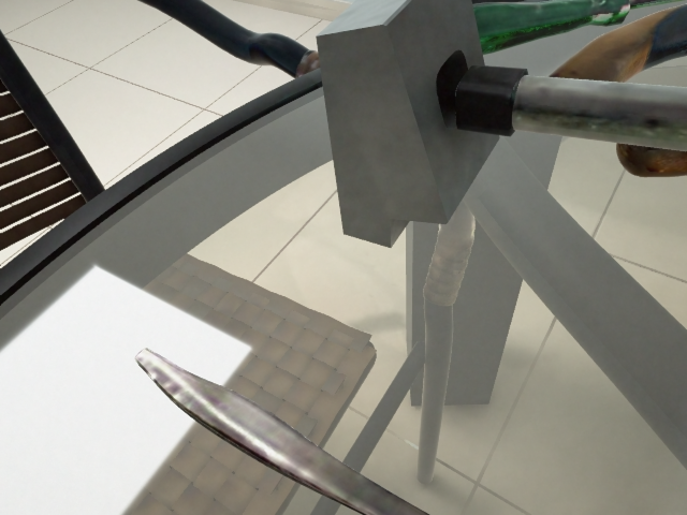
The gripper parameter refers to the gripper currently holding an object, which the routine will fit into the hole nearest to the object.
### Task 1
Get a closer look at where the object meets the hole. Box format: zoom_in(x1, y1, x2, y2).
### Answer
zoom_in(350, 0, 660, 310)
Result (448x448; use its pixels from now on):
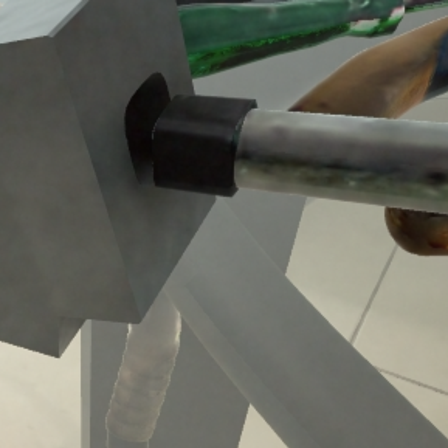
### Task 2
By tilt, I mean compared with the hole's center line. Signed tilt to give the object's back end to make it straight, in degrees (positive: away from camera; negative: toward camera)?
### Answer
-7°
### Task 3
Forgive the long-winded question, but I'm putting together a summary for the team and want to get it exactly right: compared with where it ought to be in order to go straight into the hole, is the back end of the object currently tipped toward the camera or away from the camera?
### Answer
Away
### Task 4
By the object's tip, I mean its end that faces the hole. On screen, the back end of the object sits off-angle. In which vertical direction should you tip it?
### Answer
Up
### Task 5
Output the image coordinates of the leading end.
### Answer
(162, 140)
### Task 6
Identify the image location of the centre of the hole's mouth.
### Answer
(151, 130)
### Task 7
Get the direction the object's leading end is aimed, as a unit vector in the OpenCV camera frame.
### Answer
[-0.85, -0.24, 0.47]
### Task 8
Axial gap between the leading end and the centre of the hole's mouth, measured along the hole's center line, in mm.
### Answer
1.8 mm
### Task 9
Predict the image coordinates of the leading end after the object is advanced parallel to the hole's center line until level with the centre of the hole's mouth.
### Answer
(153, 141)
